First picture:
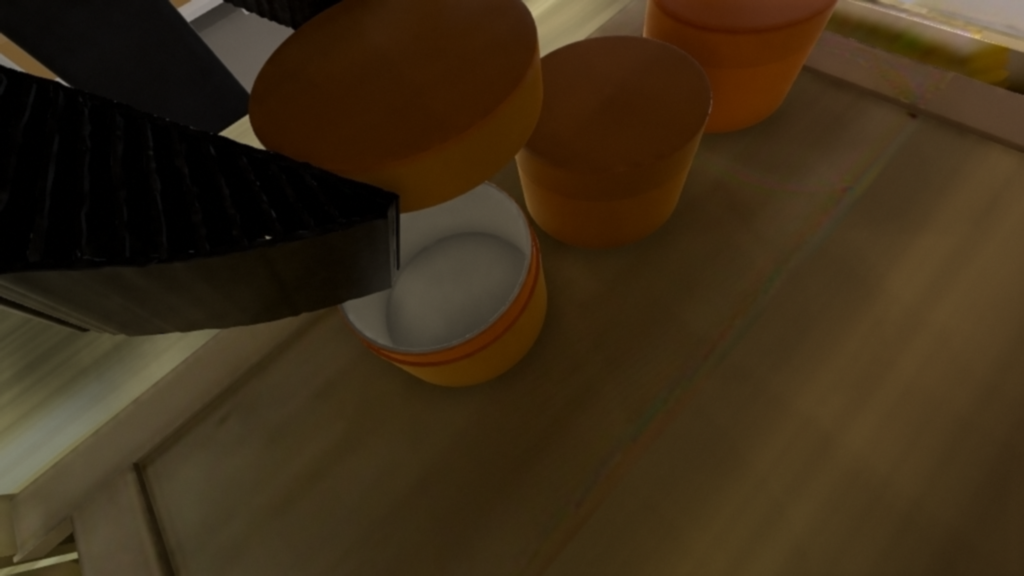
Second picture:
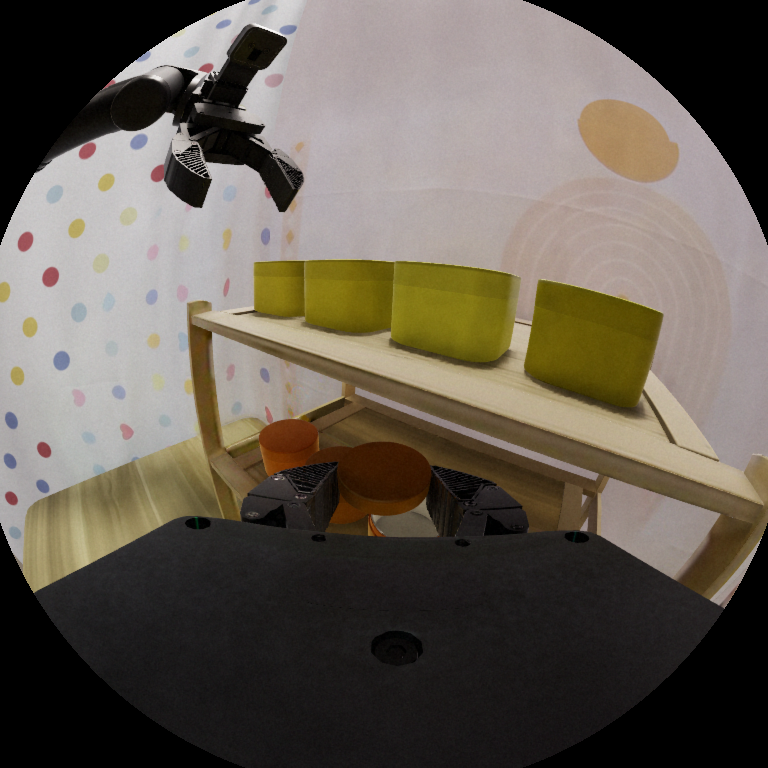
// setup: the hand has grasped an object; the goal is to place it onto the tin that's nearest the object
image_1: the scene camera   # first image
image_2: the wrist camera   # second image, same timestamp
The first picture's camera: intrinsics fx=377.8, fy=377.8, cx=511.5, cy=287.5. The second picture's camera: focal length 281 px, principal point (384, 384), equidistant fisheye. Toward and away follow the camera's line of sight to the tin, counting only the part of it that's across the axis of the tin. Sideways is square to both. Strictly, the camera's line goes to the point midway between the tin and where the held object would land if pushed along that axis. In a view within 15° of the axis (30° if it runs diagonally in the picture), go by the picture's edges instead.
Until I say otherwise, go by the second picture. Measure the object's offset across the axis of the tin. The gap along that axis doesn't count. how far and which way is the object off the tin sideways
17.8 mm left
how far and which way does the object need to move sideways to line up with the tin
17.8 mm right
